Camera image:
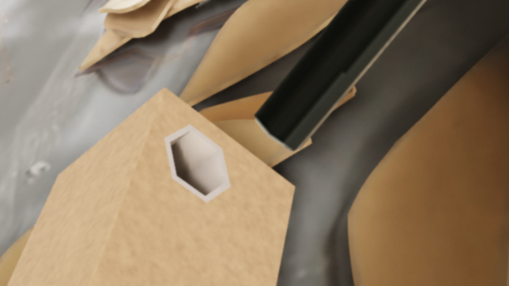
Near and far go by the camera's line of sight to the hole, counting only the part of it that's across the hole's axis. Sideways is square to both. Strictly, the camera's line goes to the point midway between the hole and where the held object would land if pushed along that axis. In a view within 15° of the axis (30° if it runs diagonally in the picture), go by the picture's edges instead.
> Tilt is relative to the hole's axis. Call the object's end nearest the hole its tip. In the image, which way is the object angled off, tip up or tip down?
Tip down
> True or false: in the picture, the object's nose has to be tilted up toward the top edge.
True
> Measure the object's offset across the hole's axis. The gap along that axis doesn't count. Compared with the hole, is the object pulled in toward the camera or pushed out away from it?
Pulled in
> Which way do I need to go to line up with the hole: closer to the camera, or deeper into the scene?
Deeper into the scene.
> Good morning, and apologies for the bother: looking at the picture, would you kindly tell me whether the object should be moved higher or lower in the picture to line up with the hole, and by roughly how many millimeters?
Higher, by 3 mm
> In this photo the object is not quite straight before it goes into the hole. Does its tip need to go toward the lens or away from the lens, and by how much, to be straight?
Away from the lens, 20°
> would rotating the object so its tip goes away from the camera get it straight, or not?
yes
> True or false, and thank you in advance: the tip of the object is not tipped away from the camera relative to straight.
True
